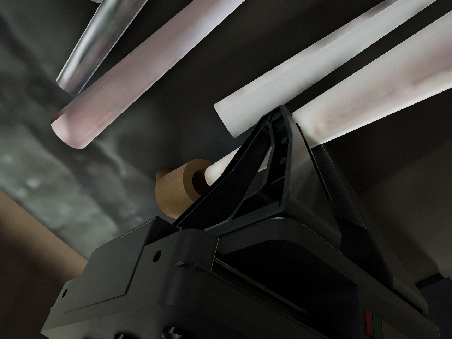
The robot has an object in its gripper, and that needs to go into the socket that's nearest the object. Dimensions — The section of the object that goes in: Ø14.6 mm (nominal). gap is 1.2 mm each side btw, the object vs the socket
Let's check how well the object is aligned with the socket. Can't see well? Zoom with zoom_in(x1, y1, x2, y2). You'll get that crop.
zoom_in(140, 140, 240, 240)
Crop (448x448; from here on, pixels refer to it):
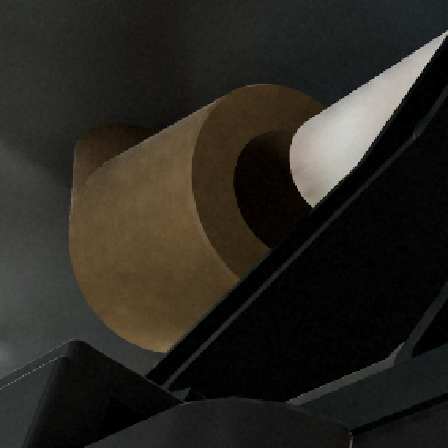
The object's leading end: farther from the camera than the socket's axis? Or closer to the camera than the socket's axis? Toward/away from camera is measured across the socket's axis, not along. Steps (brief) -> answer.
Leading end at (329, 171), socket at (288, 192)
Gap along the axis ≈ 15.0 mm
Pushed straight in, it lands at (259, 203)
Its miss has a component of 31.1 px closer to the camera
Scale that way ≈ 6.04 px/mm
Offset = 31.1 / 6.04 = 5.1 mm
Answer: Closer
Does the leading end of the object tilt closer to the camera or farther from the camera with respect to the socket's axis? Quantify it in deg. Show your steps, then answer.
If it were straight, the object would be seen about 41° from end-on
It's seen about 44° from end-on
Its back end leans 44 - 41 = 3° farther from the camera, so its leading end points closer to the camera
Answer: 3° closer
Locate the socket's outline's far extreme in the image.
(333, 171)
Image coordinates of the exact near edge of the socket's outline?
(240, 214)
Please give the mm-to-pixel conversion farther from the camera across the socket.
5.9
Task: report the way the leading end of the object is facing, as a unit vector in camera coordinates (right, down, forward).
[-0.64, 0.35, 0.69]
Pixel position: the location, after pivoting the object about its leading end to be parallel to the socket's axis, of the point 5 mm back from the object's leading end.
(354, 159)
